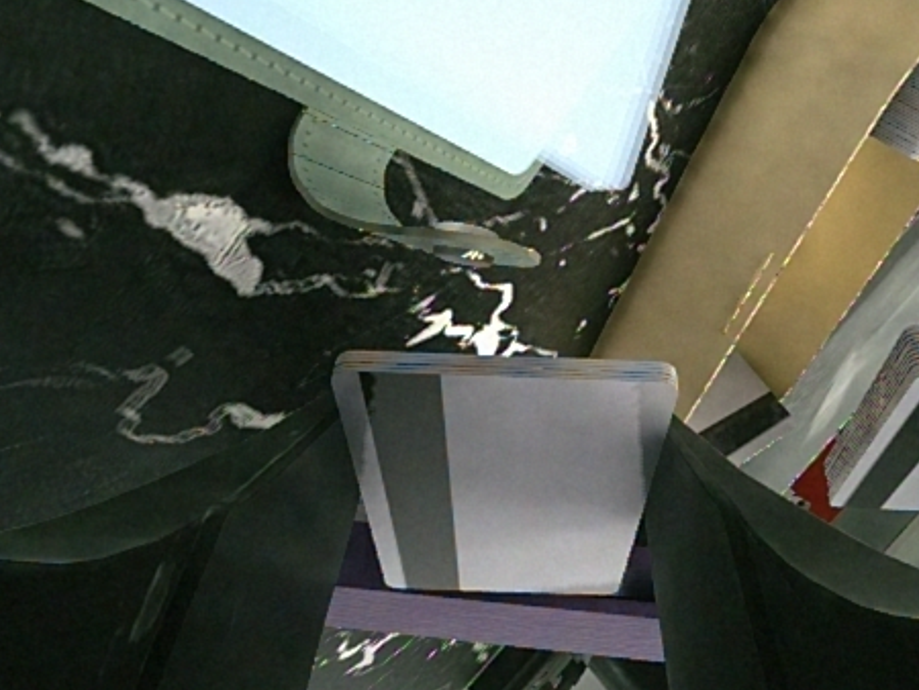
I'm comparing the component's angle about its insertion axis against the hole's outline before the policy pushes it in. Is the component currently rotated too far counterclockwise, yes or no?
Yes.
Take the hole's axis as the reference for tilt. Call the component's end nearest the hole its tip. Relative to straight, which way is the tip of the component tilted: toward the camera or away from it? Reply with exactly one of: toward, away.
toward
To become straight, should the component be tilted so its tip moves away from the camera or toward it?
It should be tilted so its tip moves away from the camera.
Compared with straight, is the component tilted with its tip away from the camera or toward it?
It's tilted with its tip toward the camera.
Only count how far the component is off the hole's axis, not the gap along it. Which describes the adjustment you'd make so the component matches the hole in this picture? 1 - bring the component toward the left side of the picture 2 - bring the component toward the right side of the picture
2
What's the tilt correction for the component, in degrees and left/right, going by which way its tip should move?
5.5° right
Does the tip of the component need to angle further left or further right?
Further right
